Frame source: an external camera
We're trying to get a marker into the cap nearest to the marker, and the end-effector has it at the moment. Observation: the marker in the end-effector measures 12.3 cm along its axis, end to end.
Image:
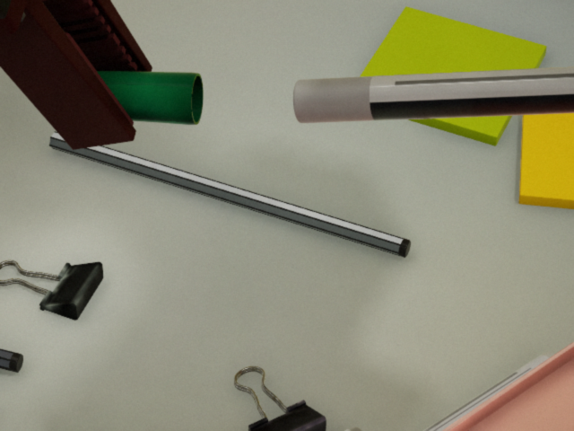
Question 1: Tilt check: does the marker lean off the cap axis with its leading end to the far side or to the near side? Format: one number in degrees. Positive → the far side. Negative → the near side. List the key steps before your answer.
If it were straight, the marker would be seen about 80° from end-on
It's seen about 74° from end-on
Its back end leans 80 - 74 = 6° to the near side, so its leading end points to the far side
Final answer: 6
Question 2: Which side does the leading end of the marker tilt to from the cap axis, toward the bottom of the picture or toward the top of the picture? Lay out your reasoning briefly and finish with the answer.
Leading end at (298, 101)
50 mm back along its center line: (459, 94)
If it were straight, that would be at (461, 108)
The difference has a component of 13.8 px toward the top of the picture
At about 3.35 px/mm, that's 13.8 / 3.35 = 4.1 mm
Its back end leans asin(4.1 / 50) = 5° that way, so its leading end points toward the bottom of the picture
Final answer: down
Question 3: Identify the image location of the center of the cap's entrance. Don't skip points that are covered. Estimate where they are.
(197, 99)
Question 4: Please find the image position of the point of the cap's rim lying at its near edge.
(191, 98)
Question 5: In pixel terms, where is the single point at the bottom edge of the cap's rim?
(196, 122)
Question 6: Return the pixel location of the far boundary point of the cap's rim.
(202, 99)
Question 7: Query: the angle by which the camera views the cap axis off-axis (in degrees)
77
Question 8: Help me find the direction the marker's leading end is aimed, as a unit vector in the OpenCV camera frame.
[-0.96, 0.02, 0.28]
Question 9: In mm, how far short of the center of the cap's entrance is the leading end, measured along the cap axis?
31.2 mm
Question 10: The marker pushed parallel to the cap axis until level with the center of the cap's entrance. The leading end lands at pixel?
(199, 97)
